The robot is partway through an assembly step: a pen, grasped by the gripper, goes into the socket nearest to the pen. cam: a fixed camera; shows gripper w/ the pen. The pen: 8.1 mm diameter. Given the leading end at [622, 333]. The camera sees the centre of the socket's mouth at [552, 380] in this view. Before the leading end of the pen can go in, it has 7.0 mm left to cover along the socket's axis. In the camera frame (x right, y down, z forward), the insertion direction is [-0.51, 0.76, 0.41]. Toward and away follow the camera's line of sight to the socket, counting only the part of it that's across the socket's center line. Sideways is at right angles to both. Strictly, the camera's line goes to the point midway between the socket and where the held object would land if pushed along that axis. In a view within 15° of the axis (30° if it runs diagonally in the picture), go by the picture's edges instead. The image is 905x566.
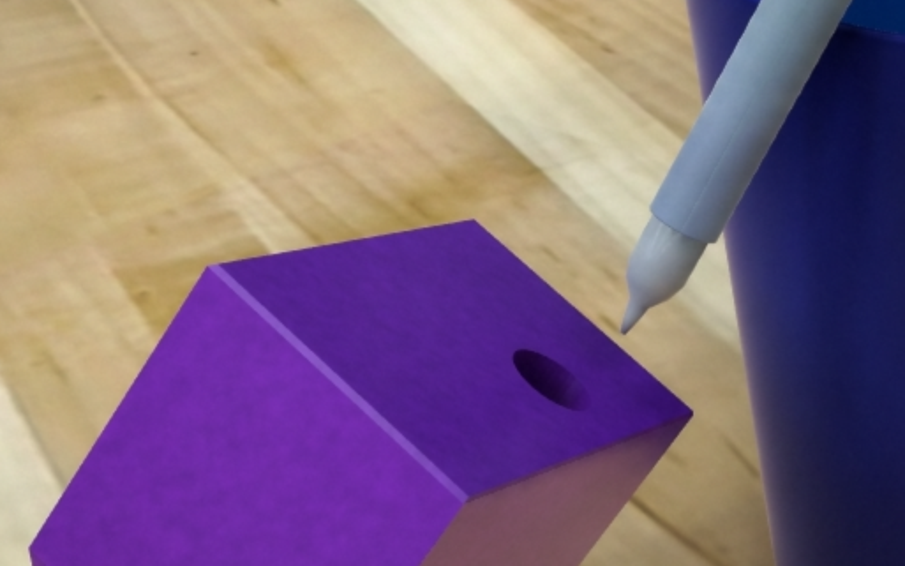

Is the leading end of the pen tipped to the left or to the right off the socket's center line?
right
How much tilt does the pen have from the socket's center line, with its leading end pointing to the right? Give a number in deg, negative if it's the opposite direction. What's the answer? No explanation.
7
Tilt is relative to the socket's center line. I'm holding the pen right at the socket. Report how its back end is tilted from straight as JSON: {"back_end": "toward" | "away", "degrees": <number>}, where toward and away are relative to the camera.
{"back_end": "away", "degrees": 2}
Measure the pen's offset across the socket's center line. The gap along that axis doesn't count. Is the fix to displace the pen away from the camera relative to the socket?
No
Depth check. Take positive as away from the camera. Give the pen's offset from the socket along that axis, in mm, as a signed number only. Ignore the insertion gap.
+6
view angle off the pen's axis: 72°
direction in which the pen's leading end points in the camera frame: [-0.42, 0.83, 0.36]
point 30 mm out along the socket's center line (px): [710, 161]
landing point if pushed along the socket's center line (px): [587, 381]
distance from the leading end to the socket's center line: 6 mm
